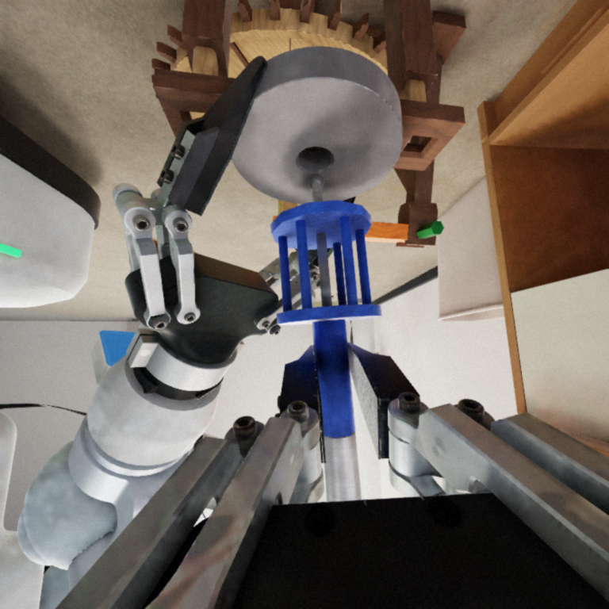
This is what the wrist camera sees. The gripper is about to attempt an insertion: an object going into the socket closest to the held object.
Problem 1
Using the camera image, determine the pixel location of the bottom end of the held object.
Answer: (315, 174)
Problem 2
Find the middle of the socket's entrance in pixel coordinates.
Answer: (315, 161)
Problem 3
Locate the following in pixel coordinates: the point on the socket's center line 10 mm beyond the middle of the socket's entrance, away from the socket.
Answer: (315, 179)
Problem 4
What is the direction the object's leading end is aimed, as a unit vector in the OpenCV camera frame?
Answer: [-0.08, -0.99, 0.11]
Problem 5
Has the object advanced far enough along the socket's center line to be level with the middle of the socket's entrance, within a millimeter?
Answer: Yes
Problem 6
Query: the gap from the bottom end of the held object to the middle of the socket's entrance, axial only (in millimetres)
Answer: 0.7
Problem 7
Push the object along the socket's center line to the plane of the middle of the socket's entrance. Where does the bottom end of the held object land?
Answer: (315, 173)
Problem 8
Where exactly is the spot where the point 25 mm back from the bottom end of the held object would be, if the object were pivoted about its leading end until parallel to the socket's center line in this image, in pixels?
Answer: (316, 219)
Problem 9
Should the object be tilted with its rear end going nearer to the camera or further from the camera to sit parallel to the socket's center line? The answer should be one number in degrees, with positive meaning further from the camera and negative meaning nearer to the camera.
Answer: -4
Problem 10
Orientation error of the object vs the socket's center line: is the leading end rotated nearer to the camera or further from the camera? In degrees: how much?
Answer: 4 degrees nearer
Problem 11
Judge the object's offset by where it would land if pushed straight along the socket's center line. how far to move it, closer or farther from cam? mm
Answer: closer, 9.3 mm
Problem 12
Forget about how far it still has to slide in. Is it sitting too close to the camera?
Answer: No
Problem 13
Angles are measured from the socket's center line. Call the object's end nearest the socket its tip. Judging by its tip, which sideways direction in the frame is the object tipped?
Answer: Left
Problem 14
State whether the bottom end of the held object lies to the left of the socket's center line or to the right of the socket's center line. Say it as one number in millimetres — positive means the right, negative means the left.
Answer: 0.2
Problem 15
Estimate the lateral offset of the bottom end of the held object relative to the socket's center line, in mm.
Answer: 9.3
